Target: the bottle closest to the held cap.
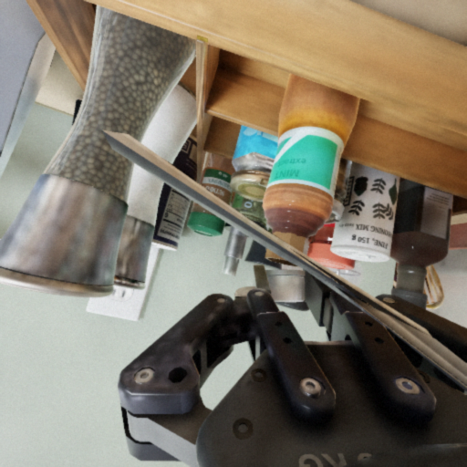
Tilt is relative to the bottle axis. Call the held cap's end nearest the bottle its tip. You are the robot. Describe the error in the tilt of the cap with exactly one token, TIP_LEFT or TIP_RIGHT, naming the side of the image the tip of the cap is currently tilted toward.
TIP_LEFT
